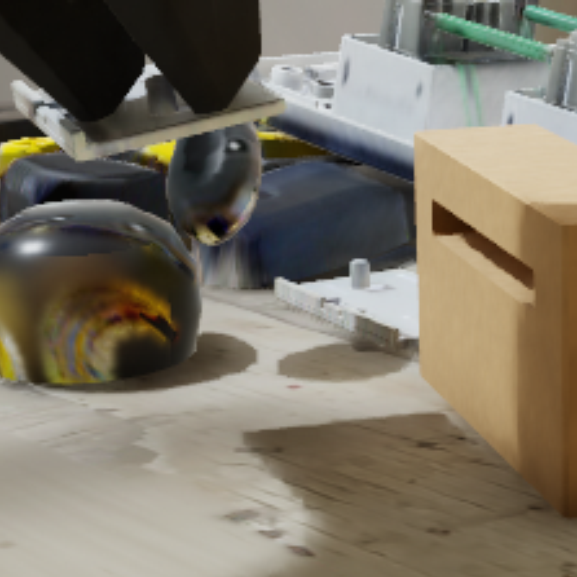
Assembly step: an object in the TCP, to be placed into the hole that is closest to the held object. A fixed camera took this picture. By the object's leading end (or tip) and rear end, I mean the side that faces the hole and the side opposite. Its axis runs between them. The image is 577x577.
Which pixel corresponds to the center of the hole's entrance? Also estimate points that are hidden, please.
x=479, y=251
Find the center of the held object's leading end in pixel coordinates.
x=242, y=80
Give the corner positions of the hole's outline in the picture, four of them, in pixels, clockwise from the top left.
x=431, y=198, x=534, y=270, x=534, y=313, x=432, y=235
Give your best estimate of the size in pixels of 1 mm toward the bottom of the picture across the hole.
7.4
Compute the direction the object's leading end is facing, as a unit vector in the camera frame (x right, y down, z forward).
[0.91, -0.27, 0.31]
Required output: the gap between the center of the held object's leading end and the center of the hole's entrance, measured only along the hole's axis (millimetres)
29.3 mm
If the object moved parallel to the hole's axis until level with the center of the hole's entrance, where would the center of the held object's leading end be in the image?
x=455, y=69
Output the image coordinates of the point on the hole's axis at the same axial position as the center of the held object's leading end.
x=266, y=269
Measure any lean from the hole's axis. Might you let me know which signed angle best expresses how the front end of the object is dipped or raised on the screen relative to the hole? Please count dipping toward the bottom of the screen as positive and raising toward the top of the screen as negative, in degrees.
-9°
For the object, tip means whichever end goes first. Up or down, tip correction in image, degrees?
Down 9°
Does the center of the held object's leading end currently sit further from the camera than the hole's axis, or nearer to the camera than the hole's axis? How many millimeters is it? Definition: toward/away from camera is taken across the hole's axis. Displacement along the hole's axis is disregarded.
further, 5.5 mm
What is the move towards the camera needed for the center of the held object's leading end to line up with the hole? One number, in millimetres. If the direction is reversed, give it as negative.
5.5
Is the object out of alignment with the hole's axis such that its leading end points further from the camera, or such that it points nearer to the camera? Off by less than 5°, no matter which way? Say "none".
none
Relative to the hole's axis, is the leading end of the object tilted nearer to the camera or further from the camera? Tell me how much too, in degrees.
further, 2°
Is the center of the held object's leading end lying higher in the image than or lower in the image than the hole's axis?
higher
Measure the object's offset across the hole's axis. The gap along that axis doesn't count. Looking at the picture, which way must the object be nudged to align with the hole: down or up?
Down
